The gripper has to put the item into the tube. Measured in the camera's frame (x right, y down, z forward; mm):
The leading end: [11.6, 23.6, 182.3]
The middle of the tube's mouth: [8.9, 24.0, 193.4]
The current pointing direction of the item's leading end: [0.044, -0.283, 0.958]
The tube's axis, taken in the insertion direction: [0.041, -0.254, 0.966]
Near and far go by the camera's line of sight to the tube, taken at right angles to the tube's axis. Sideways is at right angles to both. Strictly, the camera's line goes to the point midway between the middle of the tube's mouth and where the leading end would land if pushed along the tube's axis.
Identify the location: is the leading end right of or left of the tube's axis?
Right
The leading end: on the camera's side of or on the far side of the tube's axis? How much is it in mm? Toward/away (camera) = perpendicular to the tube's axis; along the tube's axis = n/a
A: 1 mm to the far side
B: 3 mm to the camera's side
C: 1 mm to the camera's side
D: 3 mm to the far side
B
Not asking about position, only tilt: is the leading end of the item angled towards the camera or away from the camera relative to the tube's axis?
Towards
